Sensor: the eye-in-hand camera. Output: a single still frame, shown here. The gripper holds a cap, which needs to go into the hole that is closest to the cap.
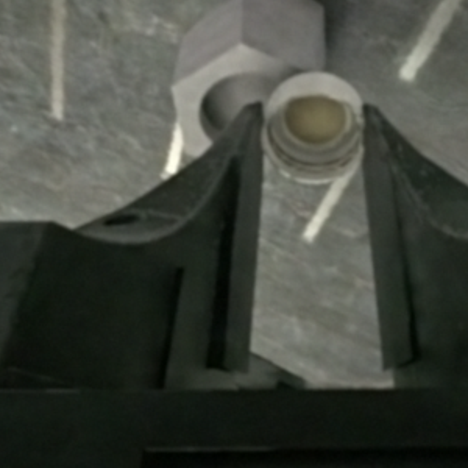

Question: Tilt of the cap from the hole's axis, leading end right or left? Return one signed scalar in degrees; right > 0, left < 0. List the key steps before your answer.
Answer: Leading end at (315,115)
10 mm back along its center line: (314,132)
If it were straight, that would be at (319,134)
The difference has a component of 3.9 px left
At about 3.52 px/mm, that's 3.9 / 3.52 = 1.1 mm
Its back end leans asin(1.1 / 10) = 6° that way, so its leading end points right
Answer: 6
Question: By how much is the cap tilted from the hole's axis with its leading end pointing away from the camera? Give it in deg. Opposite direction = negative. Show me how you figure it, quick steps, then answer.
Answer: Leading end at (315,115)
10 mm back along its center line: (314,132)
If it were straight, that would be at (319,134)
The difference has a component of 2.5 px closer to the camera
At about 2.85 px/mm, that's 2.5 / 2.85 = 0.9 mm
Its back end leans asin(0.9 / 10) = 5° that way, so its leading end points farther from the camera
Answer: 5
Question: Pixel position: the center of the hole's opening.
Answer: (249,115)
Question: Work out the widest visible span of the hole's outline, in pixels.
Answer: 101 px
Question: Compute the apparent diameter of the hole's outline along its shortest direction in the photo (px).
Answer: 83 px
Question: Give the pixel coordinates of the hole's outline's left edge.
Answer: (199,120)
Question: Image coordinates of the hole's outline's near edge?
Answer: (243,72)
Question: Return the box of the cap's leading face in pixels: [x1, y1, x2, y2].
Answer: [266, 70, 364, 155]
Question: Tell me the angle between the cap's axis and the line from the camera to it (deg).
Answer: 29°
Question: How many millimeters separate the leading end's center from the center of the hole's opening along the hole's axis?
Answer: 3.4 mm
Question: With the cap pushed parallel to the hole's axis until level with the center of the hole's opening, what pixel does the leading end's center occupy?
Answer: (314,108)
